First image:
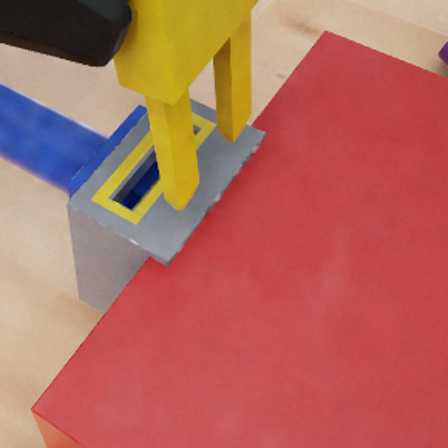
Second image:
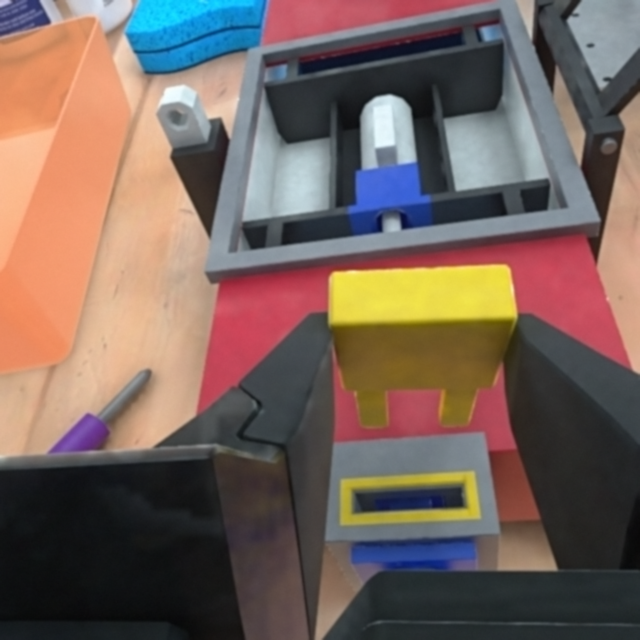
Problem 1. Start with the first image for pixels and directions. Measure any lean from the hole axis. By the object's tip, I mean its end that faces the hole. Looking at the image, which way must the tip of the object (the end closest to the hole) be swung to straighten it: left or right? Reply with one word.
left

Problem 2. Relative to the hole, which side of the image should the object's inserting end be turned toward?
Left

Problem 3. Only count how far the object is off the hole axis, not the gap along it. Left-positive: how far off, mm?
-11.6 mm

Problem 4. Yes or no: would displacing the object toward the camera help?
No

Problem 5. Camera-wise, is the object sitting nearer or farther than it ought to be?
nearer
